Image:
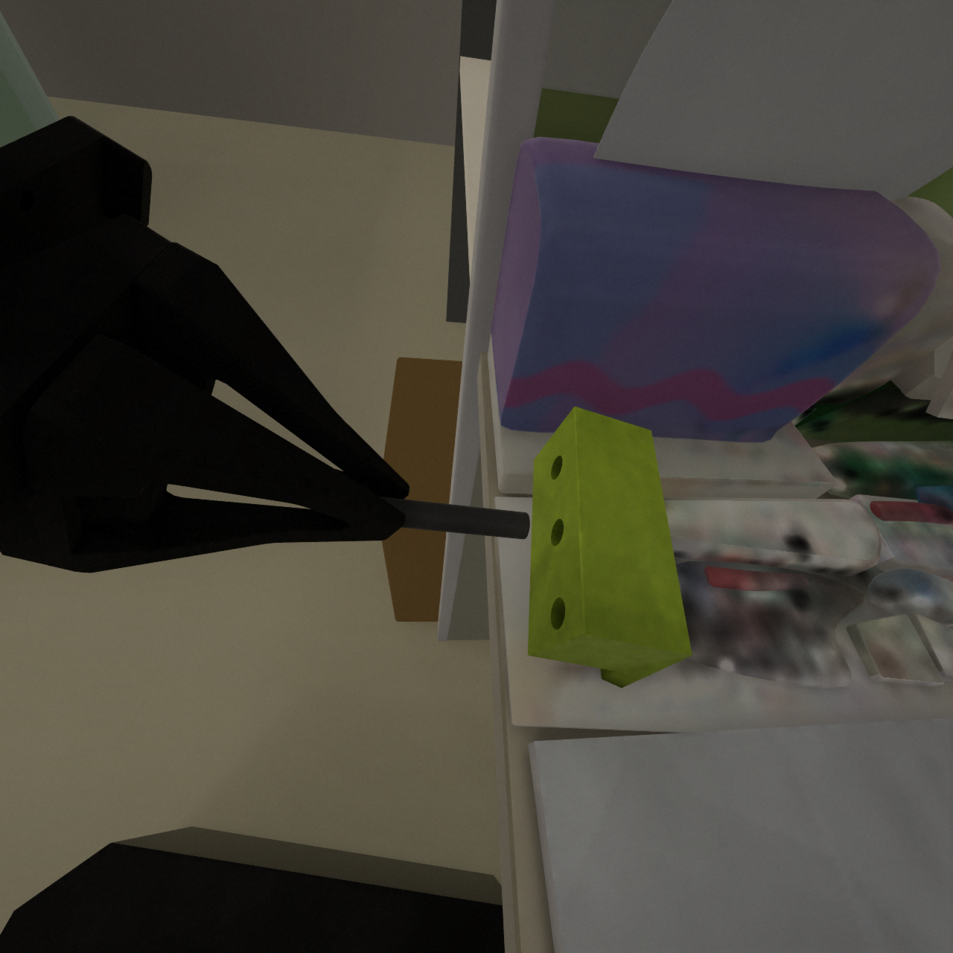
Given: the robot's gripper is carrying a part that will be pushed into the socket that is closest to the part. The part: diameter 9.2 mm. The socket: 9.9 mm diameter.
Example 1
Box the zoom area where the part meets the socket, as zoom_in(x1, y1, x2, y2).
zoom_in(380, 450, 600, 670)
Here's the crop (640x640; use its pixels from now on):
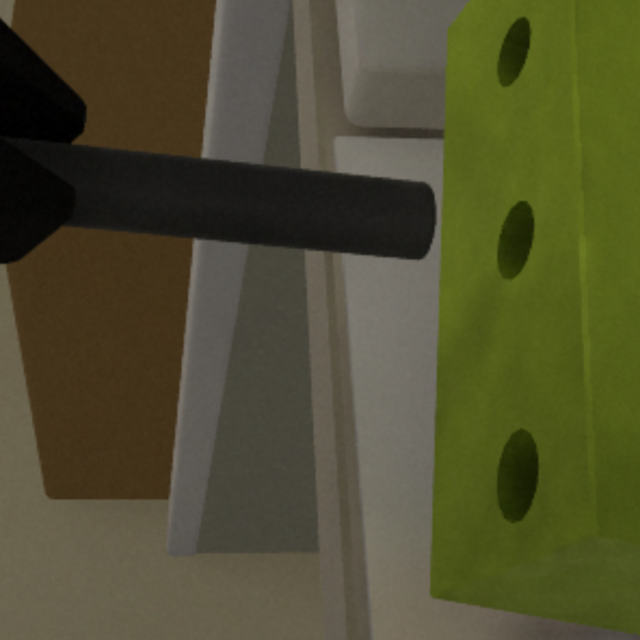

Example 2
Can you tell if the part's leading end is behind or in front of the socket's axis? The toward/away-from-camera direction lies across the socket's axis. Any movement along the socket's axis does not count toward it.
in front

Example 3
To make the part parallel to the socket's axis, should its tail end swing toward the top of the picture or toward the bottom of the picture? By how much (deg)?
up, 8°

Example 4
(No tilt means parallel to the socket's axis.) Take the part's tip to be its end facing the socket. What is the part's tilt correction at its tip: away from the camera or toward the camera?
The tip needs 3° away from the camera.
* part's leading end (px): (426, 221)
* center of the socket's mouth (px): (515, 240)
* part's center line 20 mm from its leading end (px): (256, 204)
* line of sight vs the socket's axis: 66°
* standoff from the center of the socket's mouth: 13 mm
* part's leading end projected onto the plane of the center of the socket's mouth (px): (529, 247)
